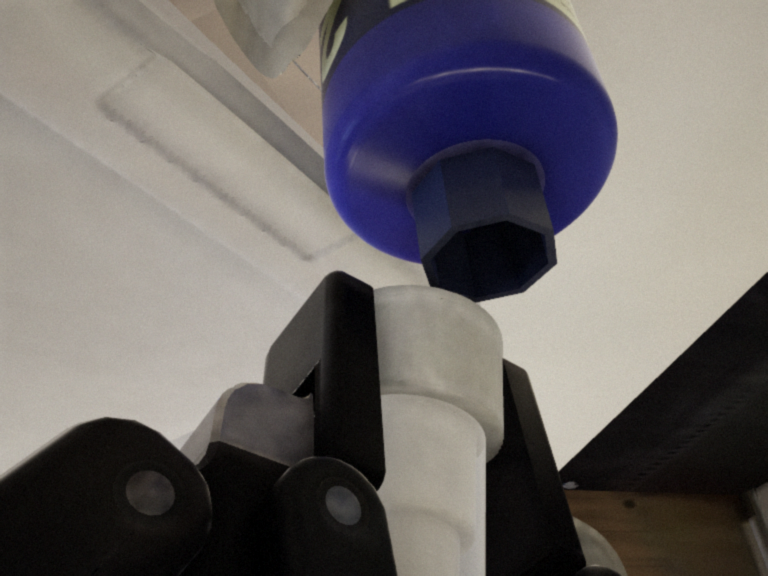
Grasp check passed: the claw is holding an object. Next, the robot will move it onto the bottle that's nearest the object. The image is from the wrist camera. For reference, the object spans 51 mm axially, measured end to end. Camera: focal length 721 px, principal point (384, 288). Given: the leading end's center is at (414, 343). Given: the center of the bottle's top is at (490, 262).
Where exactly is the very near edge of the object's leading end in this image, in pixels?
(402, 283)
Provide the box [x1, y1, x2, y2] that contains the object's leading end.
[328, 283, 503, 392]
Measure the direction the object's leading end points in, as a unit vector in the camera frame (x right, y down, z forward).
[0.09, -0.74, 0.67]
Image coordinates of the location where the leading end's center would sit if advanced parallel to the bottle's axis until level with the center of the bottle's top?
(409, 298)
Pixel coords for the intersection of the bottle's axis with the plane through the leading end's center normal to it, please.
(500, 307)
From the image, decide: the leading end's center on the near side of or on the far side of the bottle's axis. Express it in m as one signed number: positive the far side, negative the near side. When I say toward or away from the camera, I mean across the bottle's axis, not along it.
0.006
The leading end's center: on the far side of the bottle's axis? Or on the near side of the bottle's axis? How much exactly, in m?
0.006 m to the far side
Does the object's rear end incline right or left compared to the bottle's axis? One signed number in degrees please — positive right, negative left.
-9
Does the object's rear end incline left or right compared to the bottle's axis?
left
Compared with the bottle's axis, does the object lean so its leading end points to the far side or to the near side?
far side
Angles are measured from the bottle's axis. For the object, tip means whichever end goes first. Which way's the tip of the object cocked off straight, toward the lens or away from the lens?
Away
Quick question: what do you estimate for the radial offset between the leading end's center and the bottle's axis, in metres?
0.015
